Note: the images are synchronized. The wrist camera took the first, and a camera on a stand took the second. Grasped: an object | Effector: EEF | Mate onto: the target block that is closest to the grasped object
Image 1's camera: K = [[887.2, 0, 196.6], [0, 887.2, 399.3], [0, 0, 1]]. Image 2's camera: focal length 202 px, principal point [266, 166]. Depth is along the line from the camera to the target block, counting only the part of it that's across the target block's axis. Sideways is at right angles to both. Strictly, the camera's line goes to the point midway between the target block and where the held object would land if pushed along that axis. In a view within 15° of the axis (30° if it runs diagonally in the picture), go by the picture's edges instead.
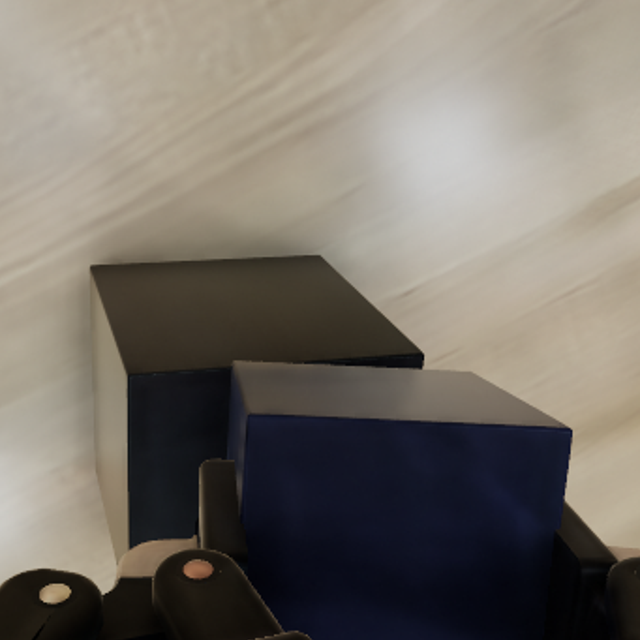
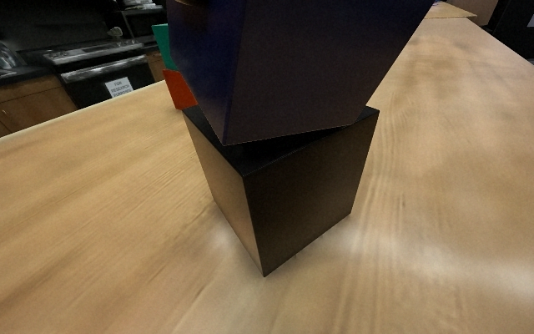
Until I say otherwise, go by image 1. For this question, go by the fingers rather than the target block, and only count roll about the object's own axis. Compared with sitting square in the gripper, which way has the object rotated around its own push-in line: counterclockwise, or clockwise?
It has rotated clockwise, by 2 degrees.
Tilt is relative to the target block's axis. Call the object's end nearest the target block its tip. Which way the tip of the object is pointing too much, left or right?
It points too much to the right.
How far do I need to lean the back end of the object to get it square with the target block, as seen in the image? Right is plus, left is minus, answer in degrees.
3°
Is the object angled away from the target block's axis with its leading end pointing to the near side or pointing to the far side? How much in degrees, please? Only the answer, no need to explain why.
20° to the far side
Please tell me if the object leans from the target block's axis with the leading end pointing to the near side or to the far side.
Far side
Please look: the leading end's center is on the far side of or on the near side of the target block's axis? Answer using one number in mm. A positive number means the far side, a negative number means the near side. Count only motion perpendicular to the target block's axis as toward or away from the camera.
-4.3
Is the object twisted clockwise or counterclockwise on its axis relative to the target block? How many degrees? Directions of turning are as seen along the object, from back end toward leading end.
3° clockwise
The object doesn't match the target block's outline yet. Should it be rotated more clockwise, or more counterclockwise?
It should be rotated more counterclockwise.
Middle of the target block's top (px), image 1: [271, 494]
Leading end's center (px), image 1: [342, 480]
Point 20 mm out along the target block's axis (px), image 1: [299, 547]
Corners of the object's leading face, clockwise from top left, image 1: [231, 360], [472, 370], [447, 594], [219, 584]
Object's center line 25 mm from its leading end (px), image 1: [365, 521]
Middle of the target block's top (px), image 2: [271, 109]
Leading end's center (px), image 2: [261, 91]
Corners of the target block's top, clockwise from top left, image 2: [179, 108], [283, 78], [382, 109], [242, 177]
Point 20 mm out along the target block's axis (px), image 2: [267, 60]
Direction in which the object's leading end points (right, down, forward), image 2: [-0.25, 0.68, 0.69]
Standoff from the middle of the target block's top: 13.4 mm
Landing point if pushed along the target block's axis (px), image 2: [264, 125]
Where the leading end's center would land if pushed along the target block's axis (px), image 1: [321, 448]
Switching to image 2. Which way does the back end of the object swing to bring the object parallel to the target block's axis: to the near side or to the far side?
Far side
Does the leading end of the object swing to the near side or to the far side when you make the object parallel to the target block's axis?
Near side
